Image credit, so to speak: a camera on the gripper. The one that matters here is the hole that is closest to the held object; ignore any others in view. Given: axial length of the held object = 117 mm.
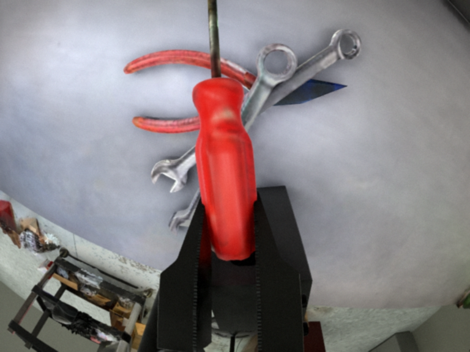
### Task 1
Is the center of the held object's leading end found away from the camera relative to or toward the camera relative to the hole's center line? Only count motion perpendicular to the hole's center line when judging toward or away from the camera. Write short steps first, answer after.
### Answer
Leading end at (235, 252), hole at (247, 250)
Gap along the axis ≈ 11.9 mm
Pushed straight in, it lands at (238, 270)
Its miss has a component of 19.2 px toward the camera
Scale that way ≈ 1.5 px/mm
Offset = 19.2 / 1.5 = 12.8 mm
Answer: toward
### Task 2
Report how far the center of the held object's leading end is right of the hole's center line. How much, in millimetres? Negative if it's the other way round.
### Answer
-5.6
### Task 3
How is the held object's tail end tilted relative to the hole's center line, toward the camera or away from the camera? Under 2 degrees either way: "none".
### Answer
away
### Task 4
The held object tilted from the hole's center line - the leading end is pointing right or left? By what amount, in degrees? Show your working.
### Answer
Leading end at (235, 252)
50 mm back along its center line: (222, 130)
If it were straight, that would be at (217, 135)
The difference has a component of 4.1 px right
At about 2.98 px/mm, that's 4.1 / 2.98 = 1.4 mm
Its tail end leans asin(1.4 / 50) = 2° that way, so its leading end points left
Answer: 2 degrees left
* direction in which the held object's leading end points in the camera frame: [0.10, 0.97, 0.22]
